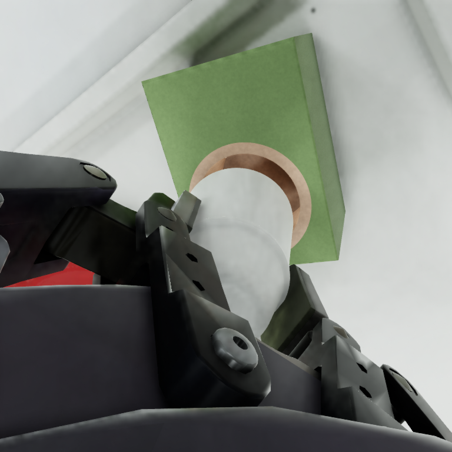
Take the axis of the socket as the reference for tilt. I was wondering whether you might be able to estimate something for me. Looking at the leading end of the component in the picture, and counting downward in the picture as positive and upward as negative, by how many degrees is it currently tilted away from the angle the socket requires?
+3°
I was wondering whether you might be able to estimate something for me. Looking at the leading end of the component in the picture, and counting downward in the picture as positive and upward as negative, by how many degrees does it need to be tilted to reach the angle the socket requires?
-3°
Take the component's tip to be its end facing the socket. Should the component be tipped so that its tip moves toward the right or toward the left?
Its tip should move toward the right.
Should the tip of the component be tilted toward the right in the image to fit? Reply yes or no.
yes
